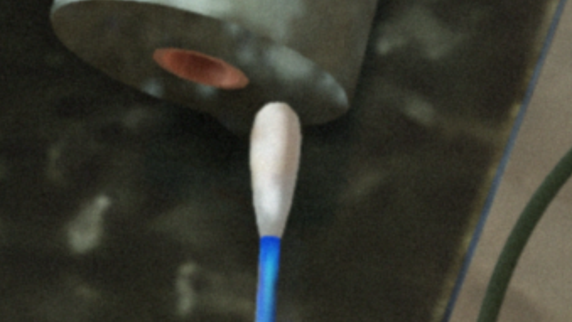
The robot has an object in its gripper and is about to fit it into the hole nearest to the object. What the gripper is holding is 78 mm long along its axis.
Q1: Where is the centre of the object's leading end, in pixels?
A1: (277, 104)
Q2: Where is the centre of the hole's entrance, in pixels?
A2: (200, 69)
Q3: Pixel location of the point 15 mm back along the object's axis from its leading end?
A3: (271, 225)
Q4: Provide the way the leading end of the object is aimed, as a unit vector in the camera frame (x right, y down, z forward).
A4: [0.02, -0.92, 0.40]
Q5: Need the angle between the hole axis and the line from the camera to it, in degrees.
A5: 72
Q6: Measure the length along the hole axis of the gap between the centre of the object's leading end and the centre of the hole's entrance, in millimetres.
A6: 3.0
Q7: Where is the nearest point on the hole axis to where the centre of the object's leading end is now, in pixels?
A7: (193, 91)
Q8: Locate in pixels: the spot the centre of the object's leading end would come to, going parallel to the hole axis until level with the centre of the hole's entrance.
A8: (284, 81)
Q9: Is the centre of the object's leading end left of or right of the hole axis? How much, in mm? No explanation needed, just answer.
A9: 10.2 mm right
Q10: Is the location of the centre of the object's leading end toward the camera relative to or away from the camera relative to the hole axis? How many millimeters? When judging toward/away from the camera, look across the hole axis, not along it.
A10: 4.8 mm toward
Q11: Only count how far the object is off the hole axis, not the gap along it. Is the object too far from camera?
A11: No
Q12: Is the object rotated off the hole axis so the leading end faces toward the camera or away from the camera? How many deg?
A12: 7° away
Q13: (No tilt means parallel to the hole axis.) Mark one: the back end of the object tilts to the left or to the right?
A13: right
